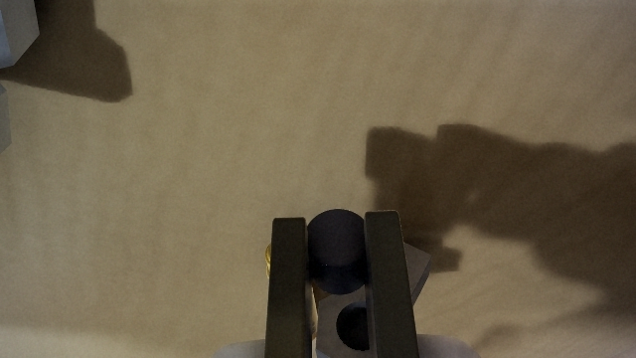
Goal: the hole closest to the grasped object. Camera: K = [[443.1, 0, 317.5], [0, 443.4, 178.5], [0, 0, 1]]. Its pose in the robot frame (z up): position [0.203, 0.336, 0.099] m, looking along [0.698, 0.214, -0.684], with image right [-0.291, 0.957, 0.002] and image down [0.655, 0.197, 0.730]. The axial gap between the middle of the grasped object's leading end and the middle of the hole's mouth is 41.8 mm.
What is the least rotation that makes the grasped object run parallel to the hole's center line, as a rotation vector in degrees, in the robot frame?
[2, -5, 1]
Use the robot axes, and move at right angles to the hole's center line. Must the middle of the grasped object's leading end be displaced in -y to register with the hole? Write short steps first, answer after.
Move right ≈ 5.2 mm, along [-0.37, 0.93, 0.00]
Move away from the camera ≈ 3.4 mm, along [0.00, 0.00, -1.00]
y: 5.2 × 0.93 + 3.4 × 0.0 = 4.8 mm
So: no
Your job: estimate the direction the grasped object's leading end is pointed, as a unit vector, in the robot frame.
[0.93, 0.36, -0.09]
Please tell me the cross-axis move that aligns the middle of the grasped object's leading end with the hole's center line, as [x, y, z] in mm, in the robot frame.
[-1.9, 4.8, -3.4]
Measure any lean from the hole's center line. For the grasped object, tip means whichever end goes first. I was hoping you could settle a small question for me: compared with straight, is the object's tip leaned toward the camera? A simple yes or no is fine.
No
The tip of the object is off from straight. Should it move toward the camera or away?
toward
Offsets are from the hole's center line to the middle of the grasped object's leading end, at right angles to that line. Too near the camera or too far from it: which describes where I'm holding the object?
Too near the camera.
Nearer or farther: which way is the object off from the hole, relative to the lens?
Nearer
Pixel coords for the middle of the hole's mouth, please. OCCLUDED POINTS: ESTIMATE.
[361, 325]
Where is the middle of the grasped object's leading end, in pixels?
[339, 265]
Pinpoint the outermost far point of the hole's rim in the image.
[359, 301]
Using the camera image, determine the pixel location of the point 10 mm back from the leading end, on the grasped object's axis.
[338, 245]
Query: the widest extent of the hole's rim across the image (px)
52
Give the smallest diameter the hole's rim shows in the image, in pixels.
49
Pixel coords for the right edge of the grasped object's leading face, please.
[371, 264]
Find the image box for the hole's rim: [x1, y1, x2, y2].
[336, 301, 387, 350]
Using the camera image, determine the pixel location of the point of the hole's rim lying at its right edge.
[387, 323]
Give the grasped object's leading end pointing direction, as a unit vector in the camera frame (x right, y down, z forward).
[0.08, 0.61, 0.79]
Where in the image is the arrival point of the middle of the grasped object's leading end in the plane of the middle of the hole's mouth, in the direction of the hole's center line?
[346, 335]
